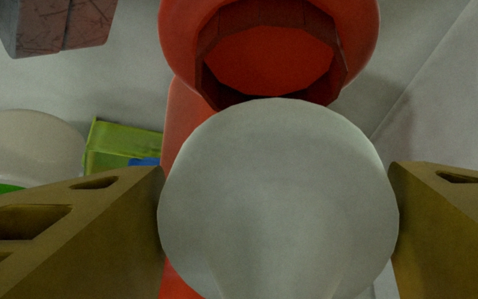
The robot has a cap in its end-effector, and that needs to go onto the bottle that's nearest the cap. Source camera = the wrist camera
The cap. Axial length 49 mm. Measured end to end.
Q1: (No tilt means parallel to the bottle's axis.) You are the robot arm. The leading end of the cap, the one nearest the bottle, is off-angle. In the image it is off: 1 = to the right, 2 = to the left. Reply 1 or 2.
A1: 1
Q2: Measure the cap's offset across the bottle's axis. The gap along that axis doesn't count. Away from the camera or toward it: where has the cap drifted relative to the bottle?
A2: Away from it
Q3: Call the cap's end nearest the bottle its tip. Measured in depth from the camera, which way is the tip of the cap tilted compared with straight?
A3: Away from the camera
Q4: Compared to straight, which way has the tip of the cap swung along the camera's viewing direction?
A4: Away from the camera
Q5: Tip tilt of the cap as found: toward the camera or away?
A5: As found, the tip is tilted 27° away from the camera.
